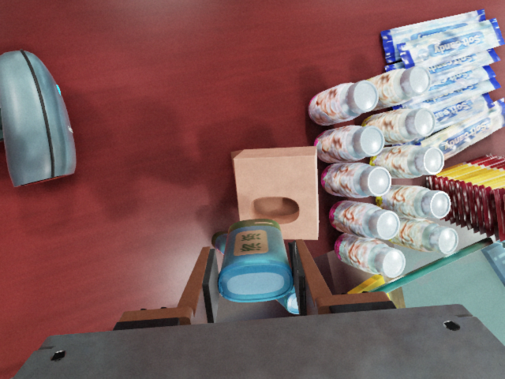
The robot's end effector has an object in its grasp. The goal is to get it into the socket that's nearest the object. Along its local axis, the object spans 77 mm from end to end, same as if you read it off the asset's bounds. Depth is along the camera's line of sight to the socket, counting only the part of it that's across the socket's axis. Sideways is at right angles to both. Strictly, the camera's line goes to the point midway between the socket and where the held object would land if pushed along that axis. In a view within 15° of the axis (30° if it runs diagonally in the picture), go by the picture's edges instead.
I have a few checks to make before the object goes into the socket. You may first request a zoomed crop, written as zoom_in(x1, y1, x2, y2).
zoom_in(160, 160, 310, 310)
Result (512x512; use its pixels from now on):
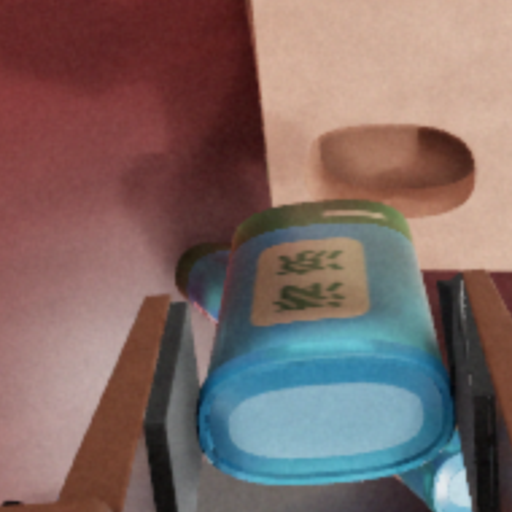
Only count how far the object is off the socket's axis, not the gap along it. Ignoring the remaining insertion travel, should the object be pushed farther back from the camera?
No.
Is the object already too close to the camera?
No
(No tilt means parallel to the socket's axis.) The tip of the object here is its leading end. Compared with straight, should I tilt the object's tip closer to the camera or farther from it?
Closer to the camera.
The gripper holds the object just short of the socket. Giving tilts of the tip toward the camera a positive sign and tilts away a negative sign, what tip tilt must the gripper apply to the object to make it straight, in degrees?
+9°
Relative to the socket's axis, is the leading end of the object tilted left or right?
Left
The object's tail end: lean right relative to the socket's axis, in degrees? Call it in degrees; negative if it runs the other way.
9
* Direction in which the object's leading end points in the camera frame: [0.00, -0.23, 0.97]
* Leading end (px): (322, 246)
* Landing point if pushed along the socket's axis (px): (352, 183)
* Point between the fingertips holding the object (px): (321, 356)
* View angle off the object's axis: 20 degrees
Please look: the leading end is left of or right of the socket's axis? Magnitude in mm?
7 mm left
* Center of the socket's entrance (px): (387, 172)
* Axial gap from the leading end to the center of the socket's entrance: 38 mm
